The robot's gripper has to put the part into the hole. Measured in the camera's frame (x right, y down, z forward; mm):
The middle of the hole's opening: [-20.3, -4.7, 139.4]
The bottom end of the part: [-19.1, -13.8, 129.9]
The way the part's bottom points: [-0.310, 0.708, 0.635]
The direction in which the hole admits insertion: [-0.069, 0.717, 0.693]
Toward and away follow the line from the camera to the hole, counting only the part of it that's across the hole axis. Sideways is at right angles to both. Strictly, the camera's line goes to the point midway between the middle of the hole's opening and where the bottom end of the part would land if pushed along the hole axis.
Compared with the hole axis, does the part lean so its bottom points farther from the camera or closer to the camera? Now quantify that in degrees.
0°
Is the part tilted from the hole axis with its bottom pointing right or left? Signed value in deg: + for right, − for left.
-14
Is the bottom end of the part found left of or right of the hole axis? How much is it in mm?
Right, 0.3 mm
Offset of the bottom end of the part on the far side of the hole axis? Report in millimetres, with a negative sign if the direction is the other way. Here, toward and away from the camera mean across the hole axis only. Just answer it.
-0.5
